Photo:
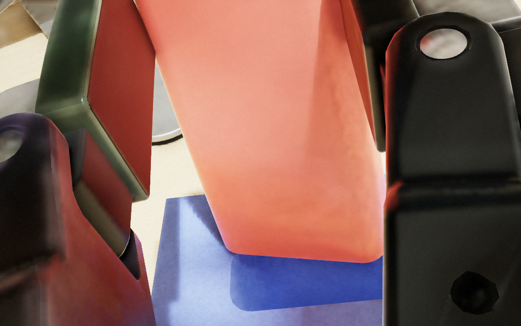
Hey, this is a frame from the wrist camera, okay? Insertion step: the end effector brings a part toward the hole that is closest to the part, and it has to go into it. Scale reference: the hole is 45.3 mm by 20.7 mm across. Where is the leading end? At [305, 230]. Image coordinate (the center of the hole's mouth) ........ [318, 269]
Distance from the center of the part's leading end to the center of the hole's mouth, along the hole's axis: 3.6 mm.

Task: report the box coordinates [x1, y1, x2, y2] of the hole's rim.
[229, 232, 411, 311]

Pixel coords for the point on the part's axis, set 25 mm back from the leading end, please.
[287, 164]

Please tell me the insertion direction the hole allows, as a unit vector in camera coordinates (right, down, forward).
[0.14, 0.71, 0.69]

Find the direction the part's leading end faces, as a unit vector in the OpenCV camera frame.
[0.21, 0.69, 0.70]

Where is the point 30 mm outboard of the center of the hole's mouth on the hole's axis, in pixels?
[306, 188]

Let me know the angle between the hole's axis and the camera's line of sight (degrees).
36

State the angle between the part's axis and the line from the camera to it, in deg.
40

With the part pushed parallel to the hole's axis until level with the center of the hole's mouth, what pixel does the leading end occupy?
[306, 239]

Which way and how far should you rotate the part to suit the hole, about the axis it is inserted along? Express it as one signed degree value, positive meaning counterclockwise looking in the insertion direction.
+15°

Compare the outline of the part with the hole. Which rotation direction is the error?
Clockwise

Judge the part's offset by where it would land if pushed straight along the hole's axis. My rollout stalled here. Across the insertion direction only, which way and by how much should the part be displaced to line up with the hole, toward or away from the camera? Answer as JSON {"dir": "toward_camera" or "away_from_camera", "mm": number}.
{"dir": "toward_camera", "mm": 10}

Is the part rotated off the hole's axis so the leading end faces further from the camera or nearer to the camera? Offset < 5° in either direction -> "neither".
neither

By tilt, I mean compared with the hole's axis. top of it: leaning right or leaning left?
left

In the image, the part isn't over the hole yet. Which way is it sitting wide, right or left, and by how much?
Left, 2 mm
